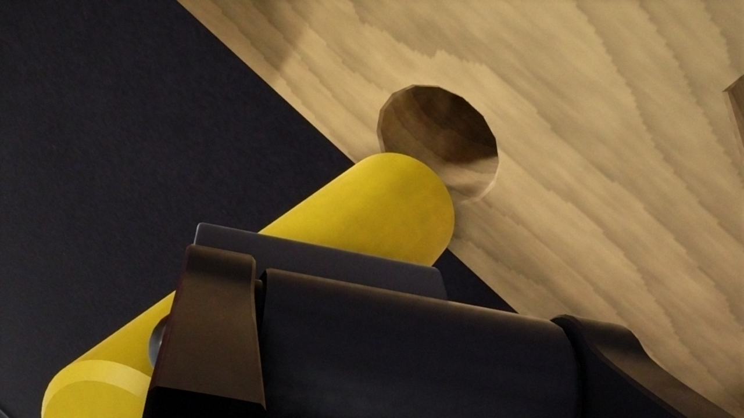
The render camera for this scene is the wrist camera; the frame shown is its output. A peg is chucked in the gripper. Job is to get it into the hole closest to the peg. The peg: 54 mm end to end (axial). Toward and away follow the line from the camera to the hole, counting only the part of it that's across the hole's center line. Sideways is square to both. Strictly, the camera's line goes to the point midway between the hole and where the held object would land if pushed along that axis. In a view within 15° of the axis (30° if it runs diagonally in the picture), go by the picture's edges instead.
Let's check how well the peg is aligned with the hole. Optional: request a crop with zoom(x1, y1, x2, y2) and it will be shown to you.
zoom(260, 20, 640, 400)
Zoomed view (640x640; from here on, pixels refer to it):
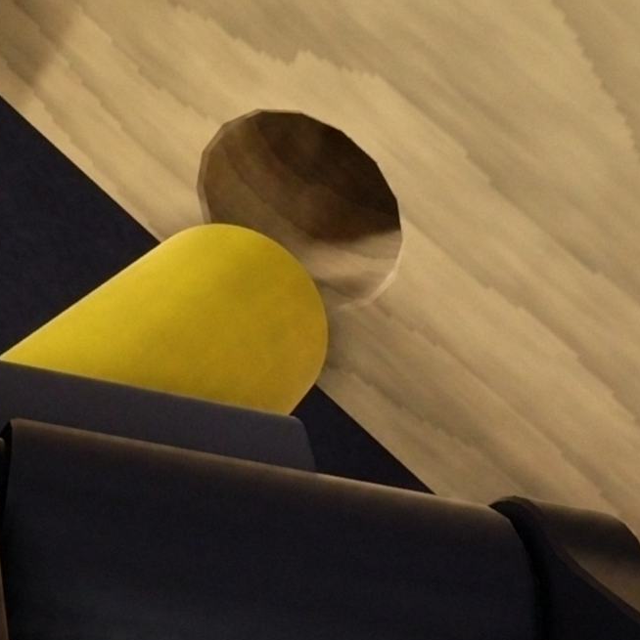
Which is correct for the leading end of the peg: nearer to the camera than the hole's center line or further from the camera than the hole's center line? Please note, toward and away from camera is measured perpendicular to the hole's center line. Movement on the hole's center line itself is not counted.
further
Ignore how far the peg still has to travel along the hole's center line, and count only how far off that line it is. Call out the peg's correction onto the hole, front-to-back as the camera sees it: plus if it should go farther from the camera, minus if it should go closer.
-8 mm
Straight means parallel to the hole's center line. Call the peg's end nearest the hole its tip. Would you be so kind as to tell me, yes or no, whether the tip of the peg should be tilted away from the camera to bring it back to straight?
No
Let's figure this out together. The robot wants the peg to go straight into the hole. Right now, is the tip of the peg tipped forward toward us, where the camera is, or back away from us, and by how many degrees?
Back away from us, 16.7 degrees.
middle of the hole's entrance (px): [297, 214]
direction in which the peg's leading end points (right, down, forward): [0.38, -0.33, 0.86]
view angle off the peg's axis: 29.1 degrees
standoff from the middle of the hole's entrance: 4 mm
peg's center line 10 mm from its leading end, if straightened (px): [164, 394]
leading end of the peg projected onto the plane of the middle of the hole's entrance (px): [258, 291]
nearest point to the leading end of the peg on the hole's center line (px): [271, 242]
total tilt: 16.9 degrees
